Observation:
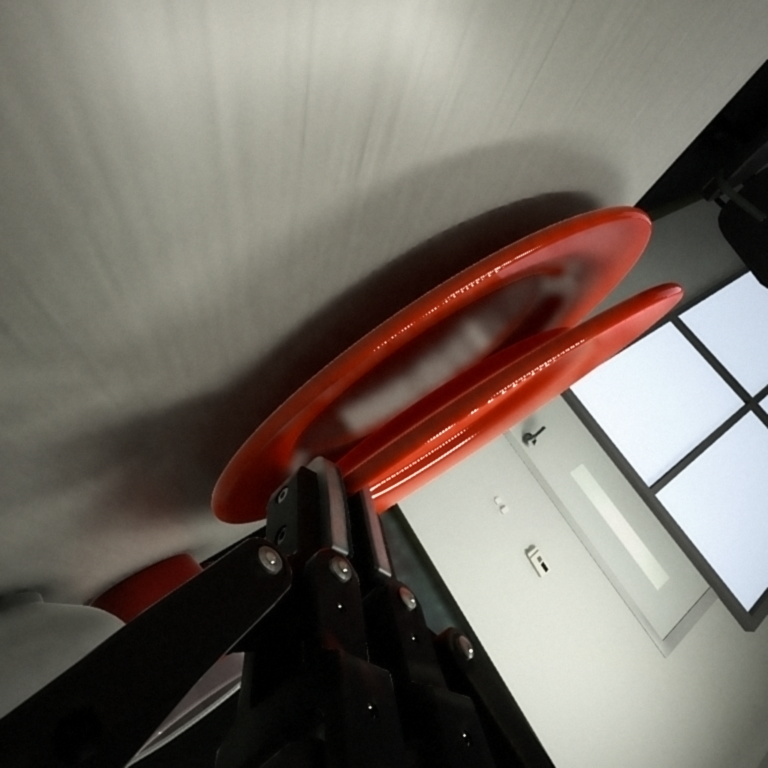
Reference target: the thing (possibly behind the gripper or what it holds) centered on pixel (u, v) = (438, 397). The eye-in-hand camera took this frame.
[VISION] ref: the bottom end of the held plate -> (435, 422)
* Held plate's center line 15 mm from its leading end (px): (450, 444)
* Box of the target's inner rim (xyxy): [229, 226, 639, 518]
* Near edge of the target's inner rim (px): (404, 335)
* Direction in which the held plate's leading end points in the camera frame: [-0.53, -0.81, 0.26]
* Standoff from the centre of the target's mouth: 11 mm
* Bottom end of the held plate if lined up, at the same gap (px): (449, 412)
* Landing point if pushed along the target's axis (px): (424, 407)
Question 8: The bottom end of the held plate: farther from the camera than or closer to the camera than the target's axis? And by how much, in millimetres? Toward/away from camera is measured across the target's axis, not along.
Can't tell exactly from this view: somewhere between 1 mm closer and 13 mm farther. A closer look or another angle would help.
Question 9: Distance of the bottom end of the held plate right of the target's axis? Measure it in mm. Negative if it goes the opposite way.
-9
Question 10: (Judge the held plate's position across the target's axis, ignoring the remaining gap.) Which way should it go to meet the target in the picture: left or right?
Right
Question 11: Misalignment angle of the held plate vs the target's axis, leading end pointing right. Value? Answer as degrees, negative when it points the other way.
0
